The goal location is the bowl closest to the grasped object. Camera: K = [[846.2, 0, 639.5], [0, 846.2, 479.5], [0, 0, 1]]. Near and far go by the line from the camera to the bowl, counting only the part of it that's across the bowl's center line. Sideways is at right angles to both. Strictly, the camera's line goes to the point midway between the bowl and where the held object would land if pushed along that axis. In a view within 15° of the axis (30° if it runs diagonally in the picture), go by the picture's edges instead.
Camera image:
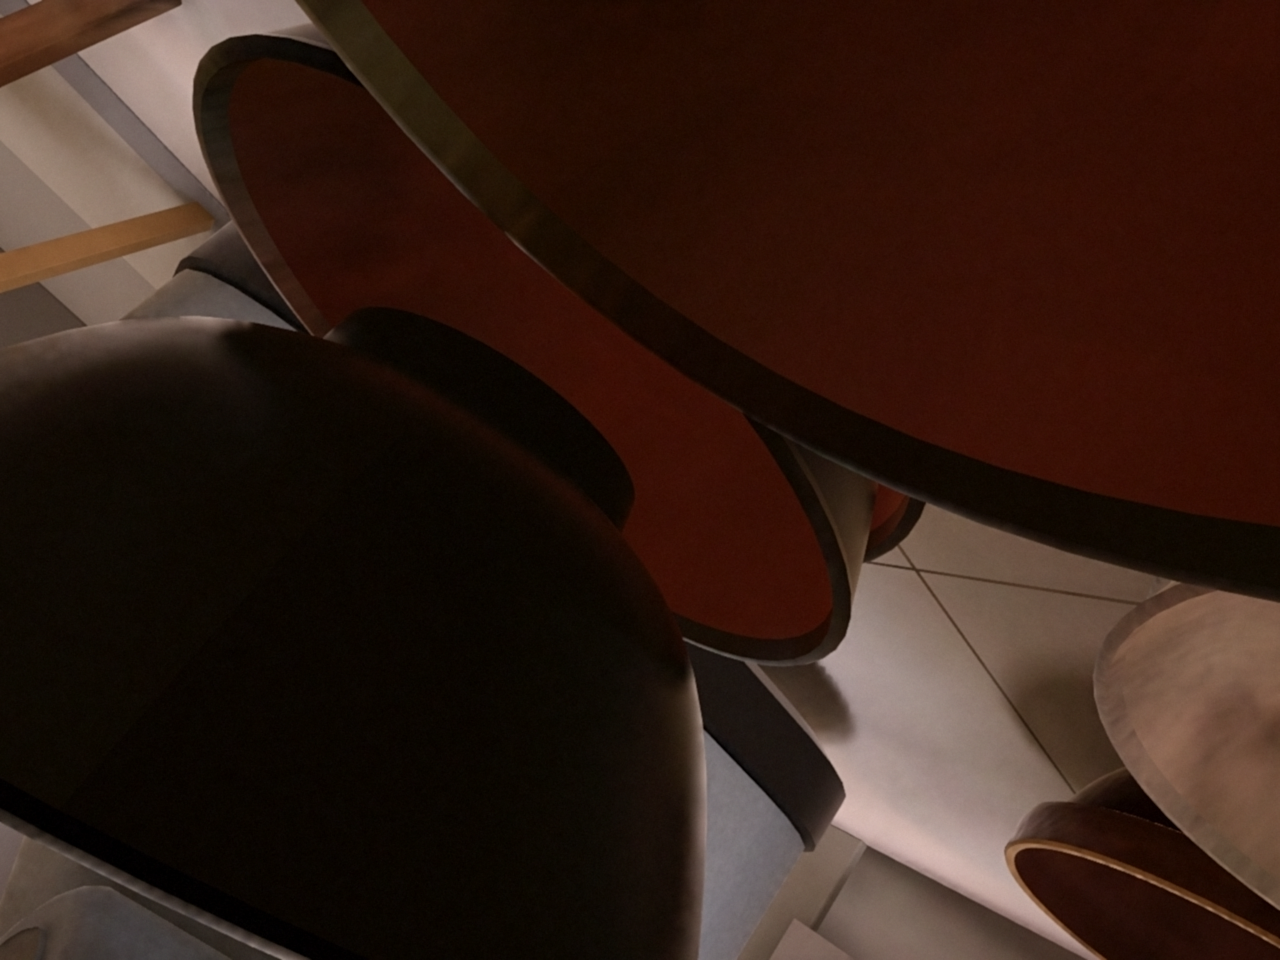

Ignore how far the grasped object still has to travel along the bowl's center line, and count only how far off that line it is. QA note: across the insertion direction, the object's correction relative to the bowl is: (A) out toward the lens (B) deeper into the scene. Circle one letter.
B
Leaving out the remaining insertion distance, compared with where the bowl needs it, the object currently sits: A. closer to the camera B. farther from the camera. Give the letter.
A
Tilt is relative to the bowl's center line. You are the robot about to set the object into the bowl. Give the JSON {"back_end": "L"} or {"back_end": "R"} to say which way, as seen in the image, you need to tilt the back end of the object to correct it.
{"back_end": "L"}
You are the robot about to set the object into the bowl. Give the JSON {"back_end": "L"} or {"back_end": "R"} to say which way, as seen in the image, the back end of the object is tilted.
{"back_end": "R"}
